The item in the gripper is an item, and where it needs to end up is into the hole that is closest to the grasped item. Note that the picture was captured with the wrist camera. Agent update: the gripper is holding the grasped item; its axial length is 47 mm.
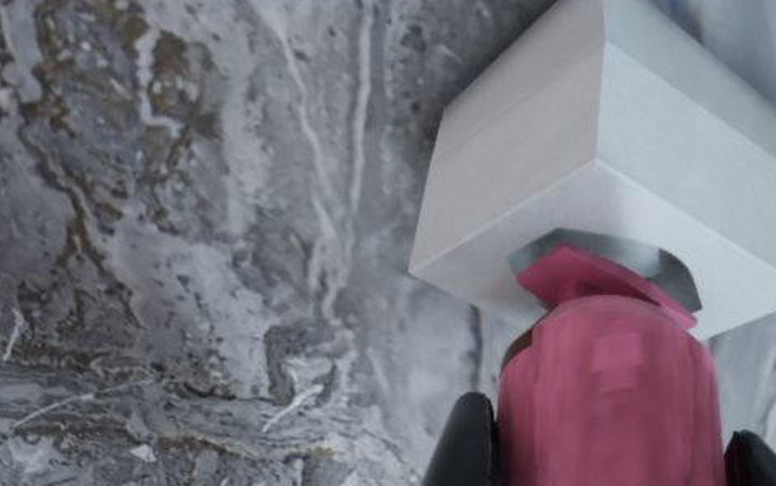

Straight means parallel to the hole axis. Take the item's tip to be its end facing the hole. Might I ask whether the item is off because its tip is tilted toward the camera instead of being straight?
No

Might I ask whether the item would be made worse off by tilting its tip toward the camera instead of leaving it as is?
No

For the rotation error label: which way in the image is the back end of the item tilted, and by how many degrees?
Right, 3°

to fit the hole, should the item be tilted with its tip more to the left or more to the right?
right
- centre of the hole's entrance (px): x=605, y=283
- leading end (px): x=608, y=291
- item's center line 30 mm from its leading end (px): x=607, y=458
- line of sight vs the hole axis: 59 degrees
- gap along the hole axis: 1.6 mm
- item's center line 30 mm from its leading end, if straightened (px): x=597, y=469
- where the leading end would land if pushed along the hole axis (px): x=608, y=283
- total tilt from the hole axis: 8 degrees
